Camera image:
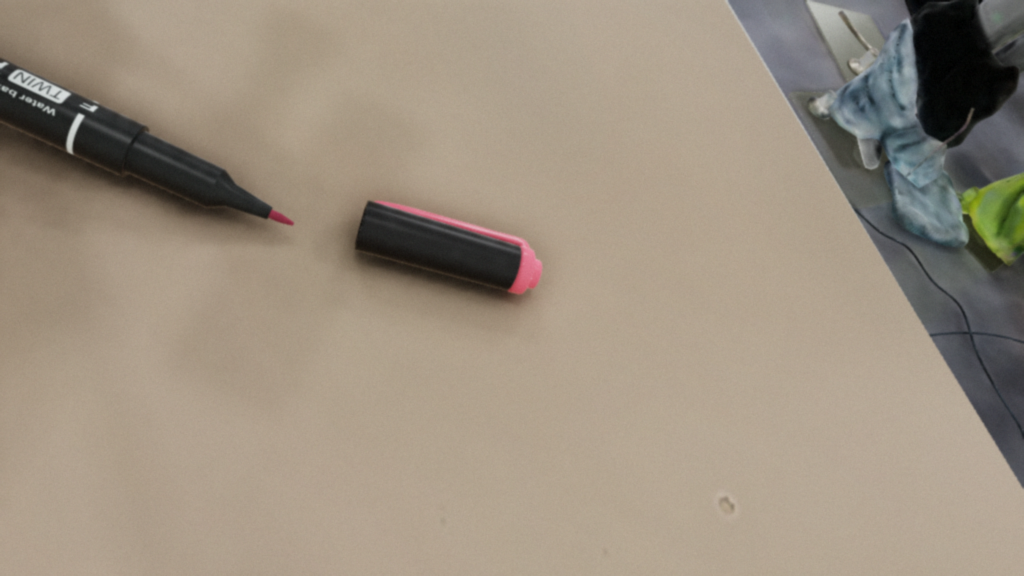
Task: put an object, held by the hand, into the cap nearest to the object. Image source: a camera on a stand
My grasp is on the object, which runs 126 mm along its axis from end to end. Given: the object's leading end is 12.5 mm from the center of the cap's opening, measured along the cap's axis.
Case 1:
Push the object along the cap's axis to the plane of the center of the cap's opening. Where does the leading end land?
(355, 241)
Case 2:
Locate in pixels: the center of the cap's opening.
(360, 224)
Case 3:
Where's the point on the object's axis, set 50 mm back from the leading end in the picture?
(28, 102)
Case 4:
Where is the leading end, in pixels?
(293, 224)
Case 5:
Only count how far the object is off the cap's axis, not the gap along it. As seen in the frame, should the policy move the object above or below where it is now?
Above
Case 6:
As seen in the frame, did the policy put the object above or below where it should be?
Below
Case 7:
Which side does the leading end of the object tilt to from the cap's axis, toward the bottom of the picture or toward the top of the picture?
Down
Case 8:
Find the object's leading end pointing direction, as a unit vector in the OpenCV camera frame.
[0.87, 0.41, 0.28]
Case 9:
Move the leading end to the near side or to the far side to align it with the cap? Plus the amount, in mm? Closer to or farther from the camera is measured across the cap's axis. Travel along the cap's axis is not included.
Can't tell exactly from this view: somewhere between 12.0 mm to the near side and 9.0 mm to the far side. A closer look or another angle would help.
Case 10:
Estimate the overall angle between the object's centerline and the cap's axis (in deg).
10°
